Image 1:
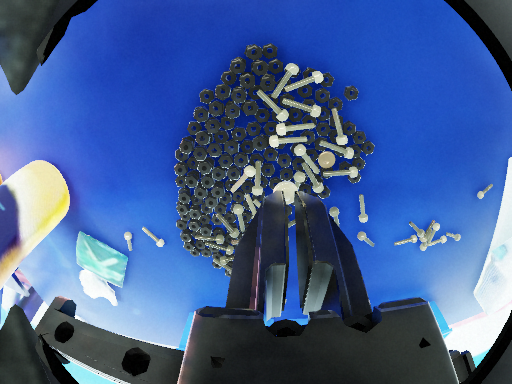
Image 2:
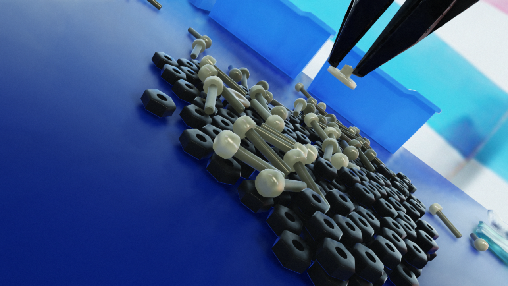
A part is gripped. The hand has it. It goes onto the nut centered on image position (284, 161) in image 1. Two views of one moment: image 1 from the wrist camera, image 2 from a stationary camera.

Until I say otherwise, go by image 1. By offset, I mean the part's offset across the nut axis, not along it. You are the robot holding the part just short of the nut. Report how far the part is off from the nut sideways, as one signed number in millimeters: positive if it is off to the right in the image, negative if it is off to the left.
-2.2 mm
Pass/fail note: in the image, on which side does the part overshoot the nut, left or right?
Left
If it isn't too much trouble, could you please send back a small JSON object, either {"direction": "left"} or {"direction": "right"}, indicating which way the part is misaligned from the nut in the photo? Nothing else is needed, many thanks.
{"direction": "left"}
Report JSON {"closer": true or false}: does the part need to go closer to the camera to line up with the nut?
{"closer": true}
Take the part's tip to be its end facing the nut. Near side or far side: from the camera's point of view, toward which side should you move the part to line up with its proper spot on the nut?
Near side
